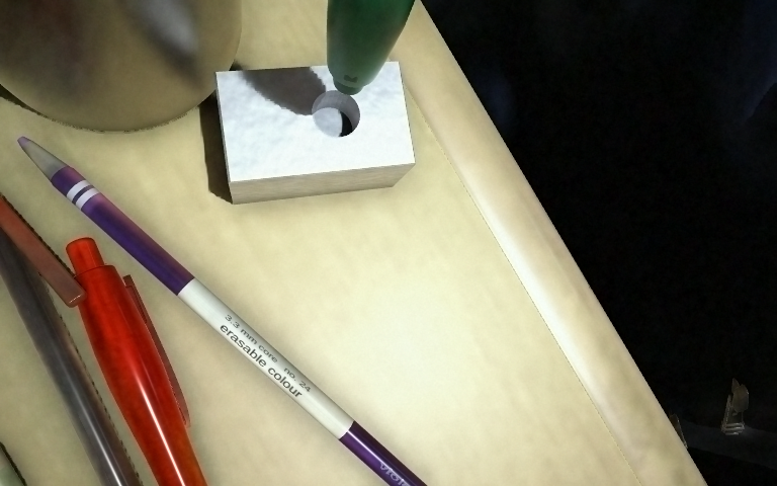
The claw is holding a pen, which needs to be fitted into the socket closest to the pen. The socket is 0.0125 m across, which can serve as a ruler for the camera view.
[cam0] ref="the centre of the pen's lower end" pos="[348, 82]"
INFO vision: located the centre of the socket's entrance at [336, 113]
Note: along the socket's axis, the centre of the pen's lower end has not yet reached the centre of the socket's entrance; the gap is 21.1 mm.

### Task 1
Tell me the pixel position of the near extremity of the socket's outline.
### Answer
[328, 135]

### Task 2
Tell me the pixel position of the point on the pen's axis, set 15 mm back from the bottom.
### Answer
[357, 49]

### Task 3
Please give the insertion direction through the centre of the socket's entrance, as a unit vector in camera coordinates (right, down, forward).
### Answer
[-0.22, 0.12, 0.97]

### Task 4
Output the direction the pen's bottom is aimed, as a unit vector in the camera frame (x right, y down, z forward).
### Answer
[-0.18, 0.16, 0.97]

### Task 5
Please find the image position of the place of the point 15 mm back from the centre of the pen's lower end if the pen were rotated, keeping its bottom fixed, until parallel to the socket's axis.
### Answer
[359, 52]

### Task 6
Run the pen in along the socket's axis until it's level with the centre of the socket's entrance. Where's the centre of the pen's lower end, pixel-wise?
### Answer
[336, 114]

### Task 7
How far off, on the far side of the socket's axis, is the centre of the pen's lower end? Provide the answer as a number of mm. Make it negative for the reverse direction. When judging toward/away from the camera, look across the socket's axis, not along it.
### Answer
-0.4

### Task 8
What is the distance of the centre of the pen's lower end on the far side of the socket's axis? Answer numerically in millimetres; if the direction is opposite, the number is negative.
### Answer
-0.4

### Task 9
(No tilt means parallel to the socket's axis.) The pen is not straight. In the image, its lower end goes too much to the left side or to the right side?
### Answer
right

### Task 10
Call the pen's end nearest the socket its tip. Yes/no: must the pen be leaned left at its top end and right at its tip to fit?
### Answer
no
